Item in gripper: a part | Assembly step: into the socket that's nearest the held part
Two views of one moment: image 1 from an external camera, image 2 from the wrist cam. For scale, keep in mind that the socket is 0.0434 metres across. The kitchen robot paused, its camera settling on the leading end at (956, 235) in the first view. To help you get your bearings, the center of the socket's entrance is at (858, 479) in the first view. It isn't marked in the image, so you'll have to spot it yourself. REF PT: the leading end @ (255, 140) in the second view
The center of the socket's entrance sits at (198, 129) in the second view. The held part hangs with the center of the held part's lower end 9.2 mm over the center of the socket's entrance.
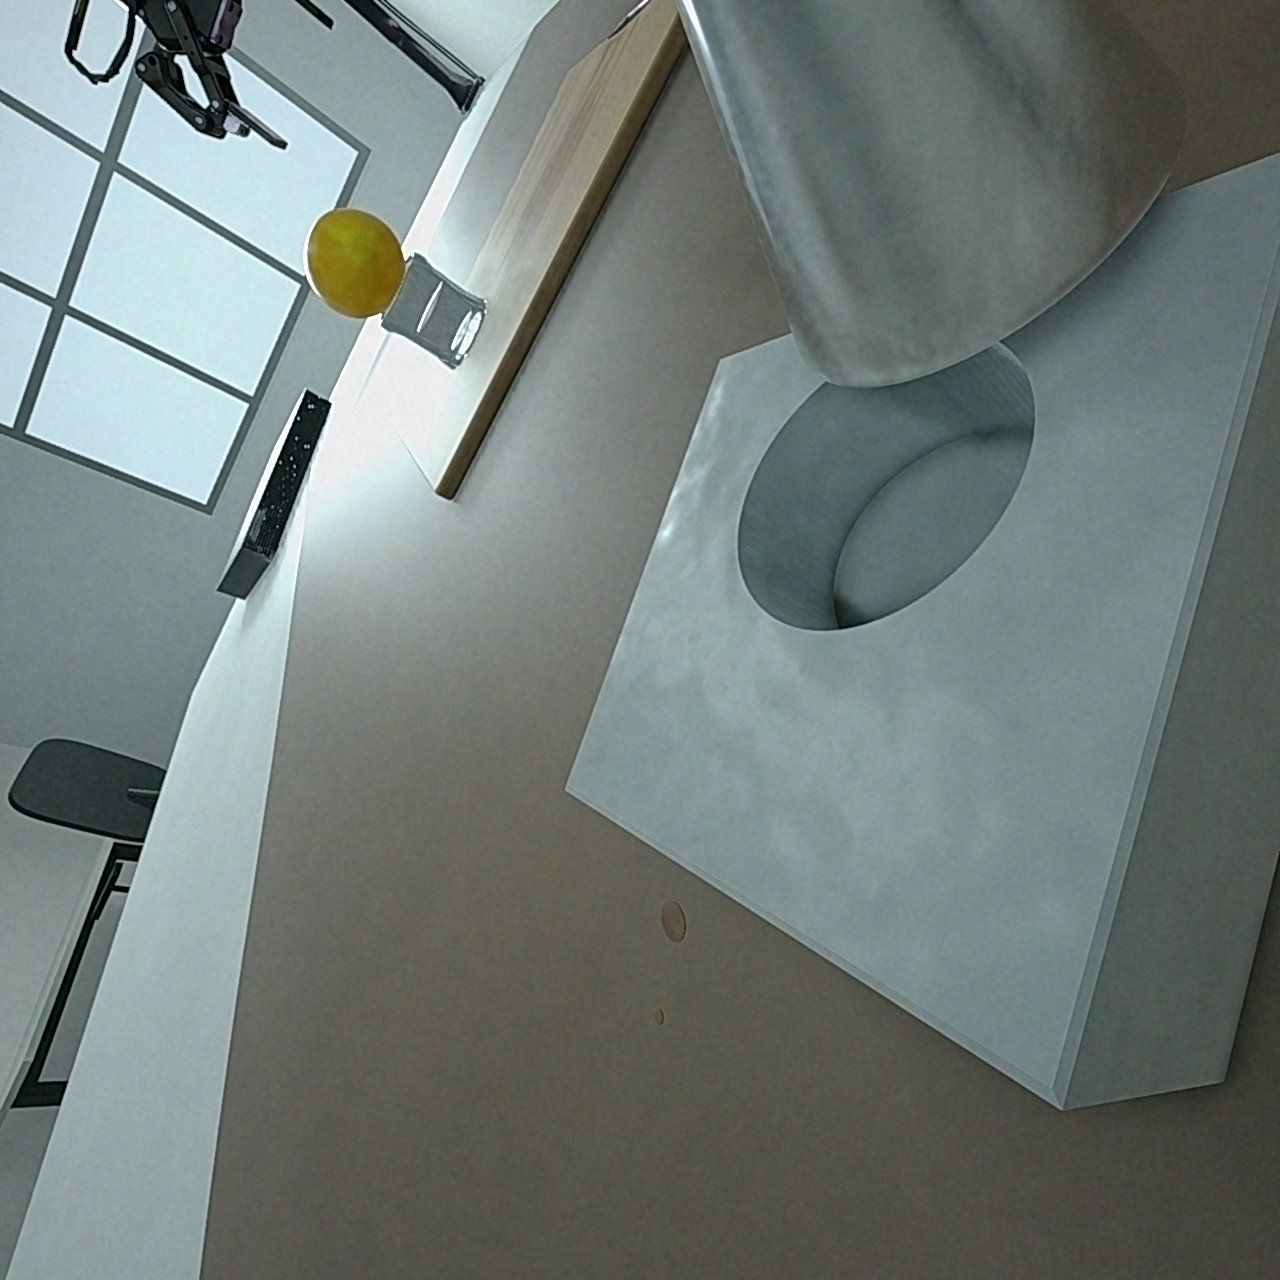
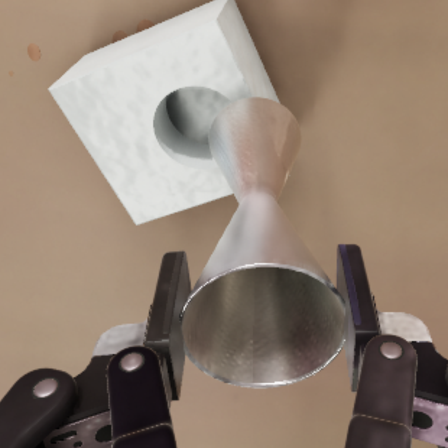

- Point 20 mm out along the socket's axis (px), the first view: (761, 398)
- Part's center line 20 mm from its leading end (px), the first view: (873, 76)
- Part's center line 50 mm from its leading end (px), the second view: (258, 200)
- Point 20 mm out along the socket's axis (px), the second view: (190, 149)
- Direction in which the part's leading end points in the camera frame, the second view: [-0.05, -0.51, 0.86]
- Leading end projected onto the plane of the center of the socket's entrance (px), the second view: (257, 131)
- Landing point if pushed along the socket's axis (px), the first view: (991, 285)

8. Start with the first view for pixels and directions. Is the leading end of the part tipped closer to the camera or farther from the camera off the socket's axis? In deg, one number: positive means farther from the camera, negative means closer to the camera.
-2.5

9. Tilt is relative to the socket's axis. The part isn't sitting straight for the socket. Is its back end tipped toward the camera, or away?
Away

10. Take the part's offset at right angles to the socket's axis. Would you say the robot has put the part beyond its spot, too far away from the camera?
Yes

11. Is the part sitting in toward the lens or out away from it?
out

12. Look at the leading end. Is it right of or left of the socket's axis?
Right

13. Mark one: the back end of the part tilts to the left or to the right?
right

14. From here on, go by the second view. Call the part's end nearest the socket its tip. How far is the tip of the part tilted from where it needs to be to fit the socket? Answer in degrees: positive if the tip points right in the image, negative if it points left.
-6.4°

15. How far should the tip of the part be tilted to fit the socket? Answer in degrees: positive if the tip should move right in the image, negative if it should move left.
+6.4°
